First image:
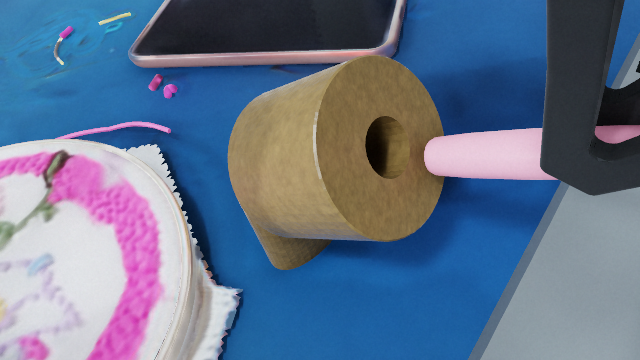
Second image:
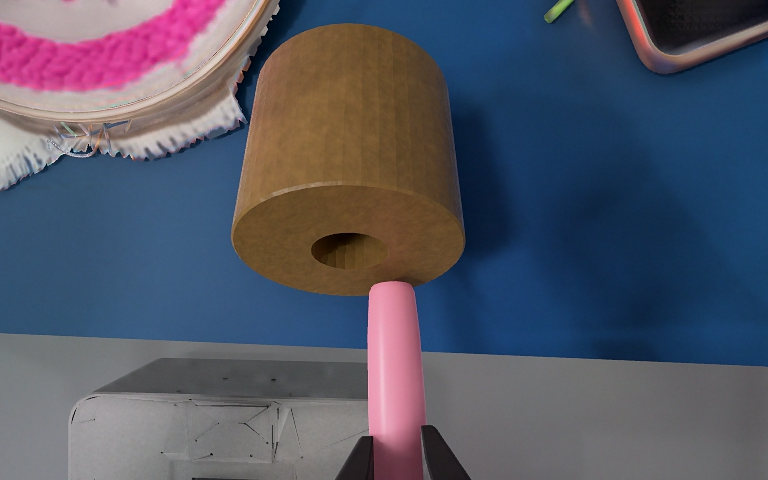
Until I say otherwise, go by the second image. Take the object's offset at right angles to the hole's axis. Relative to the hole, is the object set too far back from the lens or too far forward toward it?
Too far back from the lens, 12 mm.
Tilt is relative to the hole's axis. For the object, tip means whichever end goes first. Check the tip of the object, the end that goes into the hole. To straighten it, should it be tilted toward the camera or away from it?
Away from it
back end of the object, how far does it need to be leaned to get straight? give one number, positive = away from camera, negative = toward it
-8°
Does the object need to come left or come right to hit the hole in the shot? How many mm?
Left, 10 mm
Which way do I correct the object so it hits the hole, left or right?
left
